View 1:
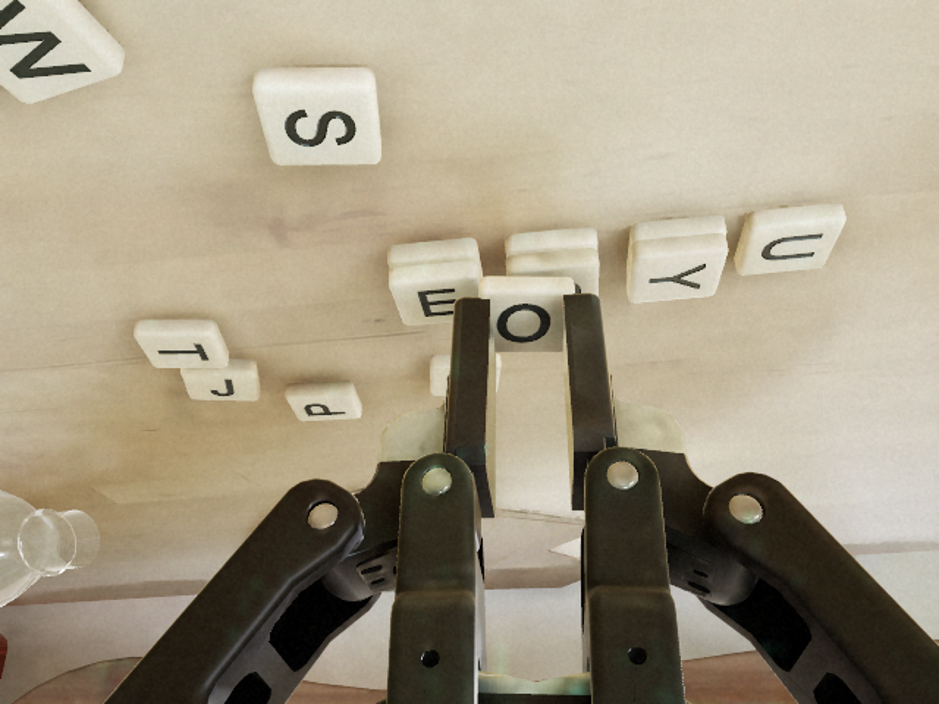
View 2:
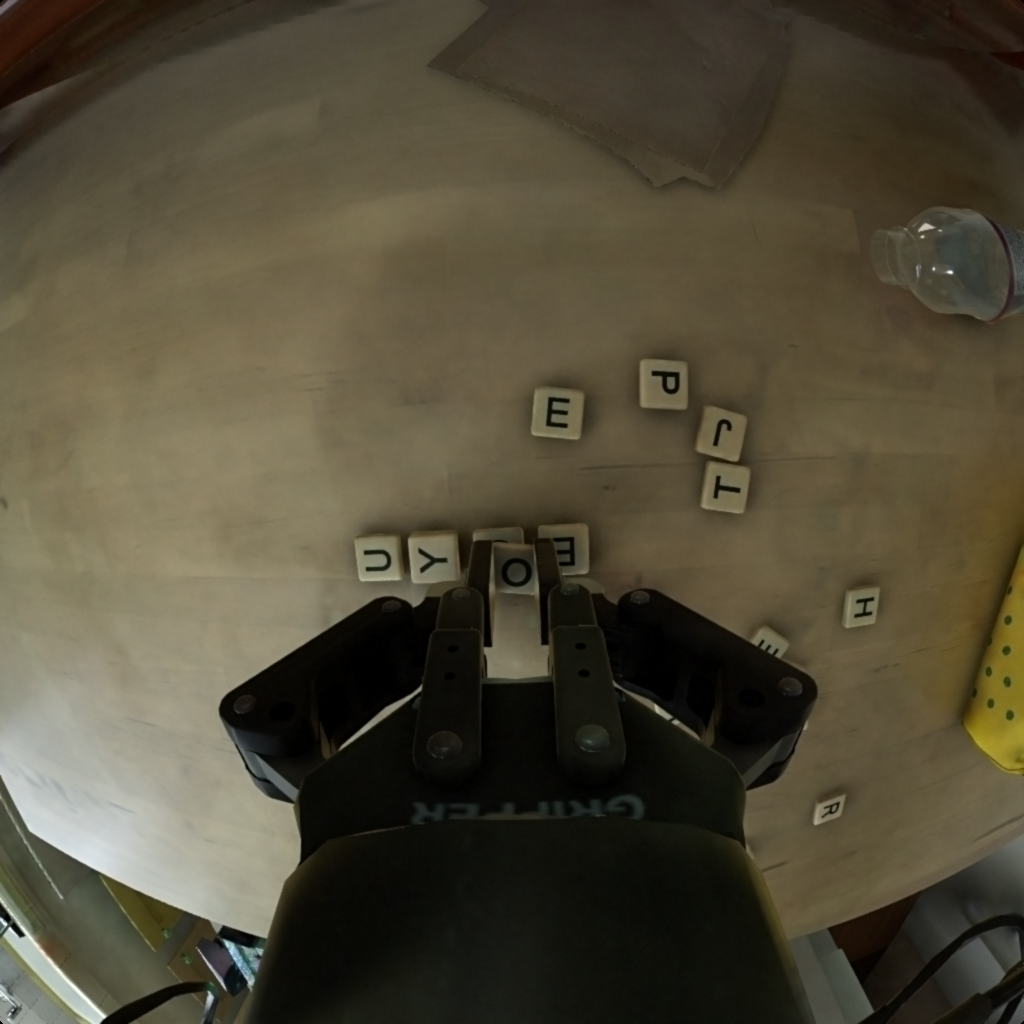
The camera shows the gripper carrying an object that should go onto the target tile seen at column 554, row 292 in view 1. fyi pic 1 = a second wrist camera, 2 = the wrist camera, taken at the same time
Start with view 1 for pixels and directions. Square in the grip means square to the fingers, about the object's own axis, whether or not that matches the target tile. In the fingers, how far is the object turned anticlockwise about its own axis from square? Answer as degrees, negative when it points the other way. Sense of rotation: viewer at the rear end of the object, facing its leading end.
-6

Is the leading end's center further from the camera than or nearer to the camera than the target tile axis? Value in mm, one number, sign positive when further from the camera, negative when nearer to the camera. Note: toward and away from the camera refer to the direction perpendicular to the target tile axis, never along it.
-4

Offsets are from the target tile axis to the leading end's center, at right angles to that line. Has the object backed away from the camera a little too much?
No

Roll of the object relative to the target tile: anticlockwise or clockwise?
Clockwise

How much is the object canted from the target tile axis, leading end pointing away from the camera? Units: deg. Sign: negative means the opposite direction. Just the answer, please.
+14

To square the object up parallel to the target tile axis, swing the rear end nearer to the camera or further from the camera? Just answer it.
Further
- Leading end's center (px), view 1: [523, 308]
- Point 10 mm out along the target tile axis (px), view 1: [558, 334]
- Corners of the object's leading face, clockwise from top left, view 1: [479, 275], [574, 276], [564, 338], [476, 338]
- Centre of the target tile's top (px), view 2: [498, 554]
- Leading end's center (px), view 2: [516, 566]
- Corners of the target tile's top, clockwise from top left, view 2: [471, 531], [522, 528], [525, 577], [475, 580]
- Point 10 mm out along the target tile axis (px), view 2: [496, 560]
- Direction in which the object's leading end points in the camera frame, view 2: [0.03, -0.37, 0.93]
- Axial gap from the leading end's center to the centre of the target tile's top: 5 mm
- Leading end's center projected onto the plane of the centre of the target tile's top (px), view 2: [516, 562]
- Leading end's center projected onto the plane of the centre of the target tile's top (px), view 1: [521, 287]
